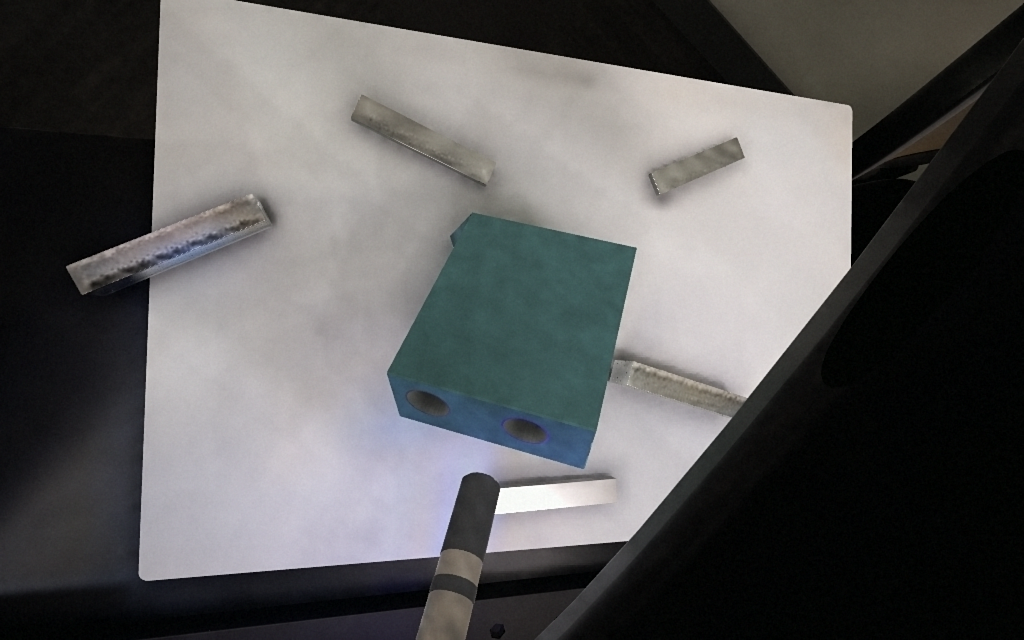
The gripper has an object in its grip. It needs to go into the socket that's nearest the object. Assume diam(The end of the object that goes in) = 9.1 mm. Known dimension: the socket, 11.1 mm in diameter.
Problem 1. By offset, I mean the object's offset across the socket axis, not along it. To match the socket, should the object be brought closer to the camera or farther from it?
Closer
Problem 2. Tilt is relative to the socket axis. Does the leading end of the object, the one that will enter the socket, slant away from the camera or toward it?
away
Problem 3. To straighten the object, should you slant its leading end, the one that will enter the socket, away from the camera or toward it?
toward
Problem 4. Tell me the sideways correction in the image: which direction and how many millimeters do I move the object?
Right, 6.0 mm
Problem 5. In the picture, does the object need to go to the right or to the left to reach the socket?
It needs to go to the right.
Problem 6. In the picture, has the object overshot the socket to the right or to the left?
It has overshot to the left.
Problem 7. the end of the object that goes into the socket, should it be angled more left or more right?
right
